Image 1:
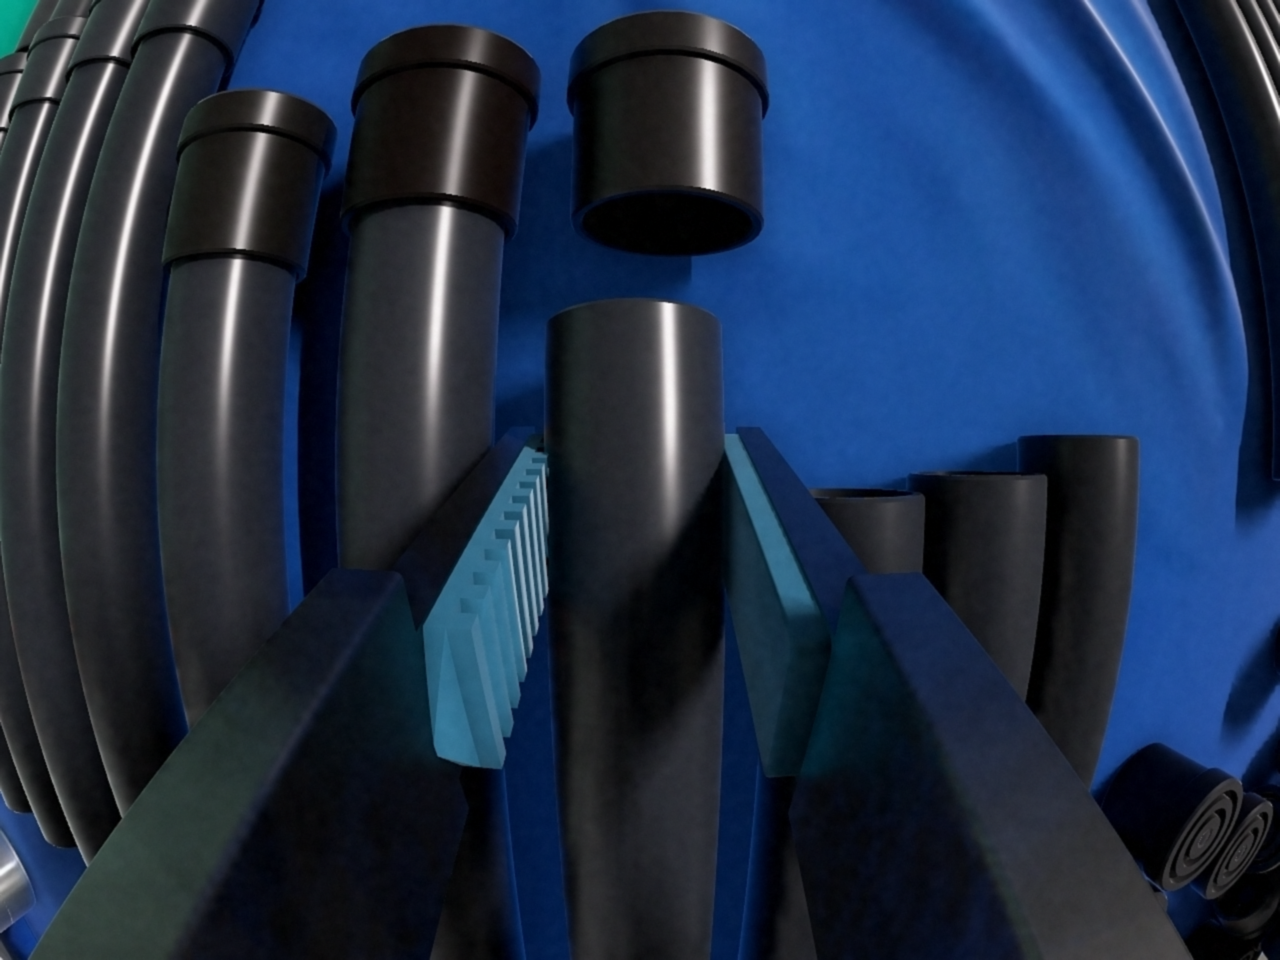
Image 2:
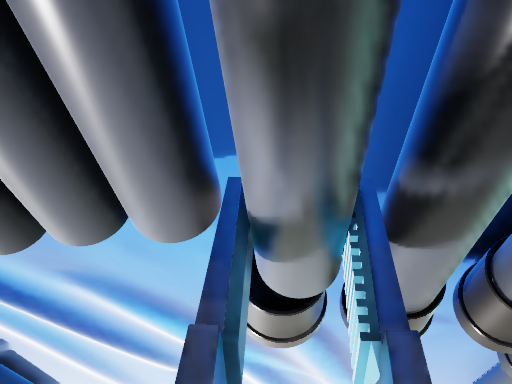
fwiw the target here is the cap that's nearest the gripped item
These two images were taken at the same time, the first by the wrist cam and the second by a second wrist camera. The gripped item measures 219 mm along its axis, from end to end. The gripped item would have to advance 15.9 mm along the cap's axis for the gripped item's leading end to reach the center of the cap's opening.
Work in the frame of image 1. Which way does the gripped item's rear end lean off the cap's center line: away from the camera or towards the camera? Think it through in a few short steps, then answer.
If it were straight, the gripped item would be seen about 78° from end-on
It's seen about 74° from end-on
Its rear end leans 78 - 74 = 4° towards the camera, so its leading end points away from the camera
So: towards
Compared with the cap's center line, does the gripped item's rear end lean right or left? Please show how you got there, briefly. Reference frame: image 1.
Leading end at [633, 324]
50 mm back along its center line: [636, 674]
If it were straight, that would be at [627, 666]
The difference has a component of 10.1 px right
At about 6.84 px/mm, that's 10.1 / 6.84 = 1.5 mm
Its rear end leans asin(1.5 / 50) = 2° that way, so its leading end points left
So: right
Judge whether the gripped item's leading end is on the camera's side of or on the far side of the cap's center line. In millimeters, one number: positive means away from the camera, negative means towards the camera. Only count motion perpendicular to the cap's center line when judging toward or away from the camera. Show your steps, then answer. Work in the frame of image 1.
Image 1: leading end at [633, 324], cap at [667, 227]
Image 2: leading end at [298, 257], cap at [281, 271]
Let g be the gap along the axis, d the offset away from image 1's camera, and s the offset to the right in image 1
s ≈ -4.7 mm
In image 1 it looks 14.0 mm out along the axis: 0.93 g + 0.37 d + 0.01 s = 14.0
In image 2 it looks 4.4 mm out along the axis: 0.38 g + 0.92 d - 0.01 s = 4.4
Solving: g = 15.8 mm, d = -1.8 mm
So: -1.8
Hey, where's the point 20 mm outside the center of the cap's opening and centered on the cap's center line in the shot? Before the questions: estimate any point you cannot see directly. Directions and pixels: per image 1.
[665, 355]
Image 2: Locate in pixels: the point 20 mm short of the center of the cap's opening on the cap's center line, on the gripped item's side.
[282, 245]
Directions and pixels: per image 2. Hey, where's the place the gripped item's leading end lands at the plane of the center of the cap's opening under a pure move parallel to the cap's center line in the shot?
[296, 277]
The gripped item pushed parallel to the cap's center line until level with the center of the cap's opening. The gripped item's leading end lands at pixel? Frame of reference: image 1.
[635, 222]
